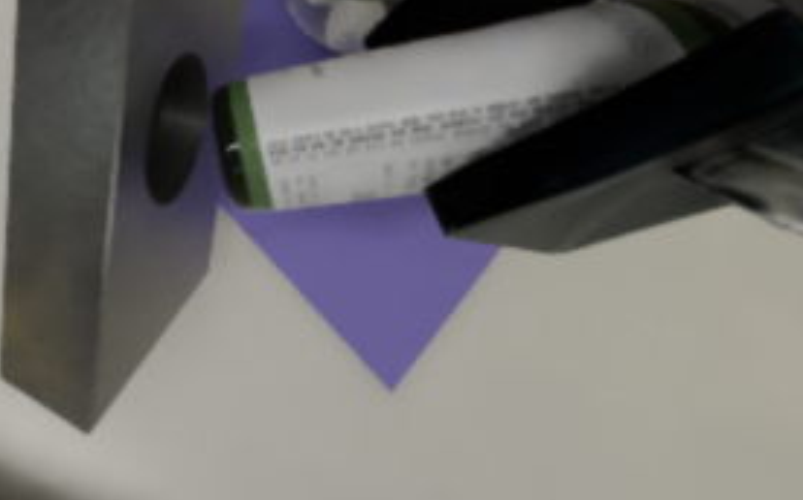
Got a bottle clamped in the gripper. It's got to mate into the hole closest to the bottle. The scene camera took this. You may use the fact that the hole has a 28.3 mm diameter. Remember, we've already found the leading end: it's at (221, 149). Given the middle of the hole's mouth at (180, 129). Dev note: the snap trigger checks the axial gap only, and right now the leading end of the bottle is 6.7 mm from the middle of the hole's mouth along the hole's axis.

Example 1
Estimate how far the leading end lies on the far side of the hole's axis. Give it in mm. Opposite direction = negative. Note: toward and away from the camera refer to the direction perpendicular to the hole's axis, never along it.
+5

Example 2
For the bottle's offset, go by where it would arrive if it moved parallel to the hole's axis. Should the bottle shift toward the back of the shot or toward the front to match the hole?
Toward the front

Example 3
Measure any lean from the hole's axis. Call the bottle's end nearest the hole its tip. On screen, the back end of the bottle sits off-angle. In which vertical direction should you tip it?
Down

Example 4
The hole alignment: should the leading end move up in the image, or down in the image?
up

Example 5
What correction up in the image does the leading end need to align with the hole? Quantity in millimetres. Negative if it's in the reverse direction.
+2

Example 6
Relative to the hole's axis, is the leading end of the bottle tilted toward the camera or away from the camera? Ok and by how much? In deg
toward, 9°

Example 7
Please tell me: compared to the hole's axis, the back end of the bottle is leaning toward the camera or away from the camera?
away

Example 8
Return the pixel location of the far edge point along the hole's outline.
(203, 135)

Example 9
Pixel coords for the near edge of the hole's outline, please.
(149, 122)

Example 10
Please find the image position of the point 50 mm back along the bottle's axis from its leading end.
(557, 92)

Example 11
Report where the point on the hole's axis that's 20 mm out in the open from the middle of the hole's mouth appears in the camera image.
(296, 154)

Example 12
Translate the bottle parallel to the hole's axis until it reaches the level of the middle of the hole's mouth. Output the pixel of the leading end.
(187, 141)

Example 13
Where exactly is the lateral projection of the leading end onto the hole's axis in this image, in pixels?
(216, 137)

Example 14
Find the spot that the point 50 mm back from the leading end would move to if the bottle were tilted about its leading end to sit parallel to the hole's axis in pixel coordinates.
(599, 233)
